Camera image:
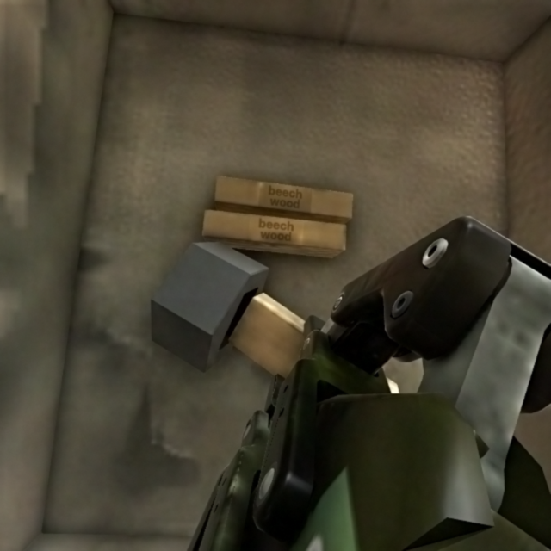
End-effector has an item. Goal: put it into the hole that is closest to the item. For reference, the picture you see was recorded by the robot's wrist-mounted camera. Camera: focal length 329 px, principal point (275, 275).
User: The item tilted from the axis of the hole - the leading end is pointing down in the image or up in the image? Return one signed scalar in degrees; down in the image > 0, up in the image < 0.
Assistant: -4

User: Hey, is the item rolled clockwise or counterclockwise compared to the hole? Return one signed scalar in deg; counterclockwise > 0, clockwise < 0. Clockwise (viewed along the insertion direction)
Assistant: -1

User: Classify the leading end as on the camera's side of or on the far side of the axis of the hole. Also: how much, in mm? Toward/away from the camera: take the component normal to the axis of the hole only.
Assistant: Hard to tell from this view: somewhere between 3.0 mm to the camera's side and 7.0 mm to the far side. A closer look or another angle would help.

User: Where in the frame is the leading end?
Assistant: (245, 315)

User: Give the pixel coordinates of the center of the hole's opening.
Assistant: (239, 318)

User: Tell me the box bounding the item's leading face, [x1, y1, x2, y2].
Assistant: [226, 291, 263, 341]

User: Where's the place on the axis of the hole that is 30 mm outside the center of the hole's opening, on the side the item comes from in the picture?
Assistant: (294, 349)

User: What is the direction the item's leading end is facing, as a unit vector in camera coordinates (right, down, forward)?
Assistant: [-0.83, -0.53, 0.18]

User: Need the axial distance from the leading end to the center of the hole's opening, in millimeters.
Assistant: 2.2

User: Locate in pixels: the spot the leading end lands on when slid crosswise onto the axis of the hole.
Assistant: (242, 320)

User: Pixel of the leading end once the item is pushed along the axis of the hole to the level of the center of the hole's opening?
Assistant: (241, 313)
